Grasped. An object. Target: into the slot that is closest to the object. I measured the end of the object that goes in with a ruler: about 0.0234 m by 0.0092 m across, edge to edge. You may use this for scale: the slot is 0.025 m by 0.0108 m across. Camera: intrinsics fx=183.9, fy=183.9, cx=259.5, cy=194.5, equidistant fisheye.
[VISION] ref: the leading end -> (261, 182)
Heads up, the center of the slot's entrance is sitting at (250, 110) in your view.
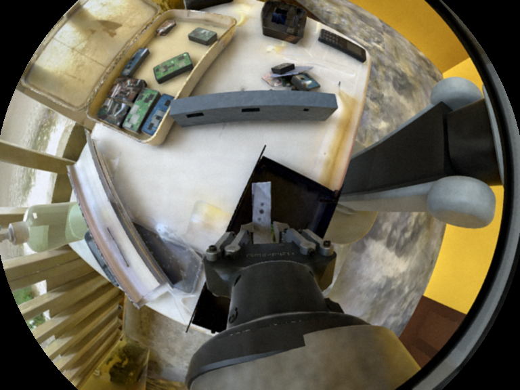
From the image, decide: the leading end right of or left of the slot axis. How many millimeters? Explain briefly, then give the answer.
Leading end at (261, 182), slot at (250, 110)
Gap along the axis ≈ 100.1 mm
Pushed straight in, it lands at (256, 107)
Its miss has a component of 6.4 px right
Scale that way ≈ 0.75 px/mm
Offset = 6.4 / 0.75 = 8.5 mm
So: right, 8.5 mm
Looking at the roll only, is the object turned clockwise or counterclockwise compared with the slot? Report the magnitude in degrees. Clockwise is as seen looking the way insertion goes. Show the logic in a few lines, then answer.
Across its leading end, its midline runs from (251, 182) to (270, 181)
Matched to the slot, that would run from (251, 182) to (270, 181)
So it's rolled about 0°
So: 0°
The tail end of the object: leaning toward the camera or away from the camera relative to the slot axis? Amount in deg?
away, 6°
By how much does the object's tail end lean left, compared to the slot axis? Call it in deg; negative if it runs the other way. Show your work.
Leading end at (261, 182)
50 mm back along its center line: (263, 222)
If it were straight, that would be at (263, 223)
The difference has a component of 0.6 px left
At about 0.81 px/mm, that's 0.6 / 0.81 = 0.7 mm
Its tail end leans asin(0.7 / 50) = 1° that way, so its leading end points right
So: 1
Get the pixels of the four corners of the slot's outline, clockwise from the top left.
(241, 108), (260, 107), (259, 111), (241, 112)
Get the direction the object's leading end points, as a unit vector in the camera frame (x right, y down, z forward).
[-0.04, -0.99, -0.09]
